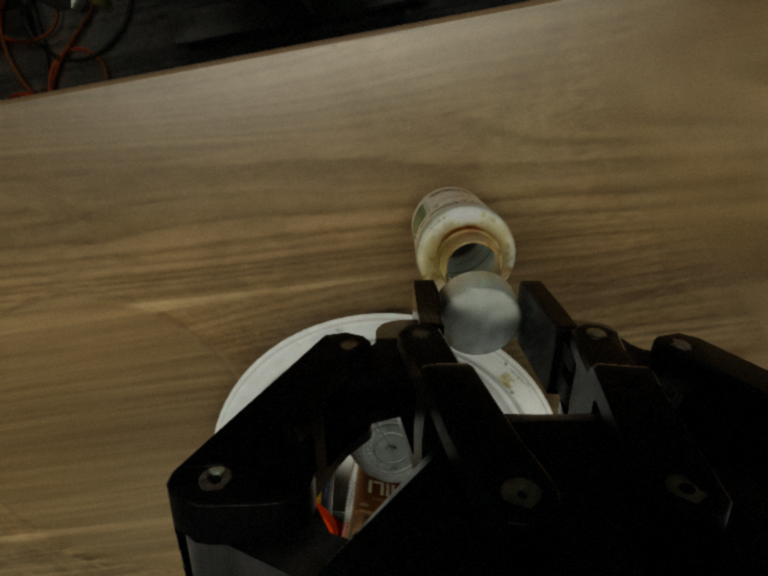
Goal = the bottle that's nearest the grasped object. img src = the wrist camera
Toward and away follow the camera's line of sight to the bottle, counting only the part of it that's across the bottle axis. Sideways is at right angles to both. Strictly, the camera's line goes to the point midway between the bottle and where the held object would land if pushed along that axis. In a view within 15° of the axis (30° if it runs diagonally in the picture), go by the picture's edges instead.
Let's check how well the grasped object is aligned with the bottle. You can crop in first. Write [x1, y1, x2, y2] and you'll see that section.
[390, 190, 550, 350]
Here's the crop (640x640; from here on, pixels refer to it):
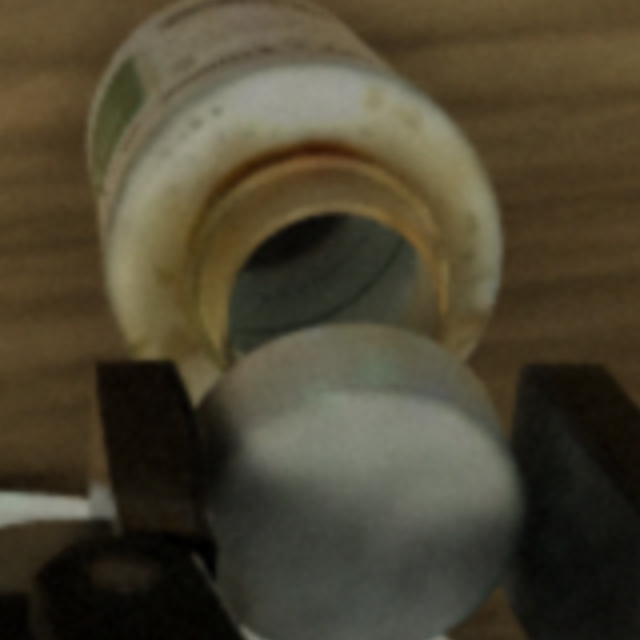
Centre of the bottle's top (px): (332, 315)
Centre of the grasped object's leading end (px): (336, 462)
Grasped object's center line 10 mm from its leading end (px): (359, 525)
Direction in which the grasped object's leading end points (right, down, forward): [-0.02, -0.48, 0.87]
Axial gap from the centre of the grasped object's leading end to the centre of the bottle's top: 22.3 mm
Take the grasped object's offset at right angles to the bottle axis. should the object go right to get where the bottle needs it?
yes
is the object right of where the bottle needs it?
no
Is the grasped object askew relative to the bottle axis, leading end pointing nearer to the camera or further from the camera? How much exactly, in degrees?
Nearer, 11°
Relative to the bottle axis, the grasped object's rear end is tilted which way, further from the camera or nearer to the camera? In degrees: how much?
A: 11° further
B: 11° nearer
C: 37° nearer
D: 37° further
A
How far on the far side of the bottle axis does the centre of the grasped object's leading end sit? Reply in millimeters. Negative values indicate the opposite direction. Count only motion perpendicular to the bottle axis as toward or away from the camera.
5.0
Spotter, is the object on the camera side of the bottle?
No
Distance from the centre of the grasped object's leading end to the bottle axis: 7.4 mm
